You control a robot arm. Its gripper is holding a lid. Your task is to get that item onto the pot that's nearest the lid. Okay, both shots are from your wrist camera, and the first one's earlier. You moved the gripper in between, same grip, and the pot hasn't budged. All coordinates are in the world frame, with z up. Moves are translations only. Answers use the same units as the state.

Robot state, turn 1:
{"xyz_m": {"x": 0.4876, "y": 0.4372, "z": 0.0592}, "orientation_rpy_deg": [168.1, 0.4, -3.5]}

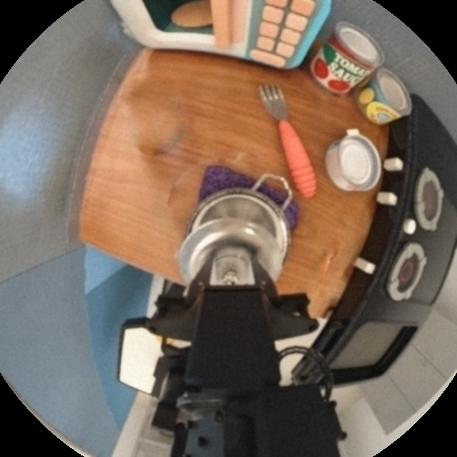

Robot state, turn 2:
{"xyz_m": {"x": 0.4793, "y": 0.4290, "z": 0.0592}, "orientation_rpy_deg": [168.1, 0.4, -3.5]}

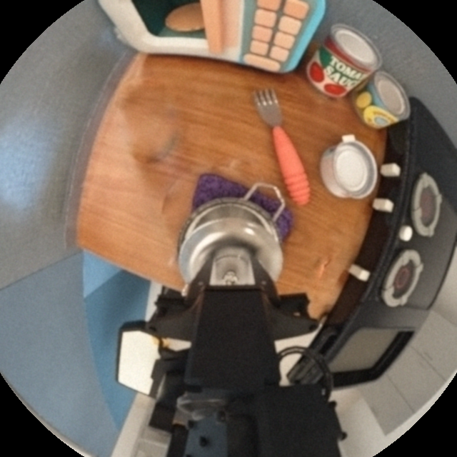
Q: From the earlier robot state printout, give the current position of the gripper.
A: {"x": 0.4793, "y": 0.4290, "z": 0.0592}

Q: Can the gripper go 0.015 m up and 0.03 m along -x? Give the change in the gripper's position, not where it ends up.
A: {"x": -0.0300, "y": 0.0000, "z": 0.0150}

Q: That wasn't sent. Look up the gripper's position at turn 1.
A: {"x": 0.4876, "y": 0.4372, "z": 0.0592}

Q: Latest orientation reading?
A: [168.1, 0.4, -3.5]
